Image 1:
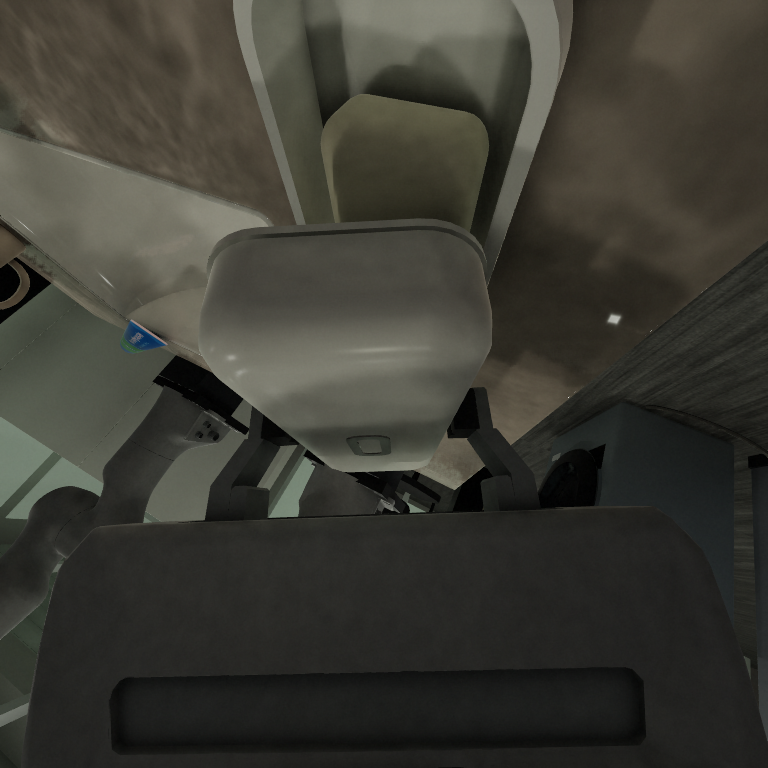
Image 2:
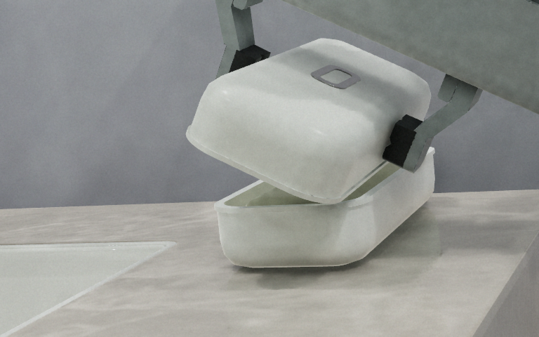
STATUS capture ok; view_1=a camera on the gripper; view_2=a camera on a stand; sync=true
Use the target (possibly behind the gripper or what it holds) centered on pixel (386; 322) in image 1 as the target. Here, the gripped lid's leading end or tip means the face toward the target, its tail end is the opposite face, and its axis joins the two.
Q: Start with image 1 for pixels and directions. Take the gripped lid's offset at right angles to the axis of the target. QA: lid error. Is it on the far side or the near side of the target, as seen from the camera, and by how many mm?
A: Far side, 16.1 mm
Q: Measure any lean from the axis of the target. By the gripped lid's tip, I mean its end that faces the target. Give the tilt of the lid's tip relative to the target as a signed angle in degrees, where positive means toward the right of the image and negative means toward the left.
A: -27°
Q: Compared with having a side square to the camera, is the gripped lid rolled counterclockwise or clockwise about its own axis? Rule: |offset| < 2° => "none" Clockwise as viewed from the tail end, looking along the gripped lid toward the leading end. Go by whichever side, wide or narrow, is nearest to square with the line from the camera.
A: counterclockwise
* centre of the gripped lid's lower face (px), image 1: (369,383)
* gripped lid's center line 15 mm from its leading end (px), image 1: (370,417)
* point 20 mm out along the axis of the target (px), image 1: (363,361)
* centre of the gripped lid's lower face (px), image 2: (313,134)
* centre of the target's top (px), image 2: (326,174)
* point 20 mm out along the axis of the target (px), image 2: (322,129)
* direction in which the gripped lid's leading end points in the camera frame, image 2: [-0.33, 0.88, 0.33]
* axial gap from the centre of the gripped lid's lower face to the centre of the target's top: 20.3 mm
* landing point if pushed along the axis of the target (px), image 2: (318,181)
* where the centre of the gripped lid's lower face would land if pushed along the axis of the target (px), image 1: (390,347)
